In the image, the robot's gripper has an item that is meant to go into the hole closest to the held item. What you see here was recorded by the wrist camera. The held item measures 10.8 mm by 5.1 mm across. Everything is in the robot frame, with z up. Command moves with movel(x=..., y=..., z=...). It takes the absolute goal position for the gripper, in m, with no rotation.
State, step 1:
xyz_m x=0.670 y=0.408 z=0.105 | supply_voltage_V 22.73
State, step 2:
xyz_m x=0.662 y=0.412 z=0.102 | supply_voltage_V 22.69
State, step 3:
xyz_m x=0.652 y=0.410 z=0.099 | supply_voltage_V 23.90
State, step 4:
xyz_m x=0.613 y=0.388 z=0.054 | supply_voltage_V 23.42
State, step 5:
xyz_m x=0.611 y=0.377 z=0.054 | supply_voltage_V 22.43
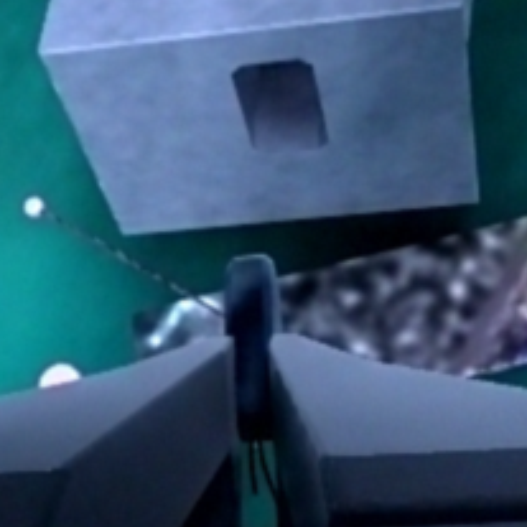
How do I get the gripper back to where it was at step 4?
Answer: movel(x=0.613, y=0.388, z=0.054)

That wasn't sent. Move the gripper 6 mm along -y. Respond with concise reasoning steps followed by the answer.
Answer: Now at x=0.611 y=0.377 z=0.054
Move by x=0.000 y=-0.006 z=0.000
x: 0.611 + 0.000 = 0.611
y: 0.377 - 0.006 = 0.371
z: 0.054 + 0.000 = 0.054
=> movel(x=0.611, y=0.371, z=0.054)
